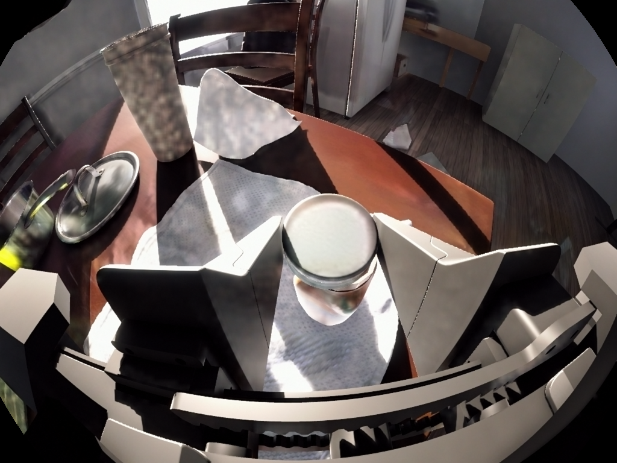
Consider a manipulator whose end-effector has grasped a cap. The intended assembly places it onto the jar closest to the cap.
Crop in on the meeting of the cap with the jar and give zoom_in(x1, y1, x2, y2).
zoom_in(240, 130, 430, 320)
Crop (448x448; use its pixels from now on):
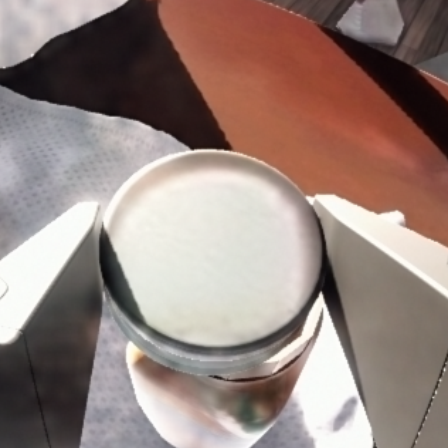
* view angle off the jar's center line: 29°
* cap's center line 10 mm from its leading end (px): [213, 248]
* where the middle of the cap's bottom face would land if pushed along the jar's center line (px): [206, 291]
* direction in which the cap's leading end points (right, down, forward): [-0.01, 0.47, 0.88]
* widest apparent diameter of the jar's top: 166 px
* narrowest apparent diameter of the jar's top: 146 px
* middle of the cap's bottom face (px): [209, 271]

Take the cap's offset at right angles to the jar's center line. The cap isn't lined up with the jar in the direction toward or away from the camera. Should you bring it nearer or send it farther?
Farther
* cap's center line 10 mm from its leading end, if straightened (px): [213, 244]
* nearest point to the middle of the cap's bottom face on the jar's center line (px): [248, 266]
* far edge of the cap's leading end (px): [230, 185]

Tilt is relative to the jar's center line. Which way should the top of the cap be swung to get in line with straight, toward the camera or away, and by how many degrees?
Away from the camera, 5°

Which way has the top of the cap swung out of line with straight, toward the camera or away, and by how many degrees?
Toward the camera, 5°

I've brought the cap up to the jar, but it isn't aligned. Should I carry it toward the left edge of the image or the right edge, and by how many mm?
The right edge, 7.4 mm

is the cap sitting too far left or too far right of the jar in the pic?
too far left

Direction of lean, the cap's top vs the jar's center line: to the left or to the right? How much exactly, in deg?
1° right
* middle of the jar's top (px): [243, 285]
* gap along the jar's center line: 8.3 mm
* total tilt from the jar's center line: 5°
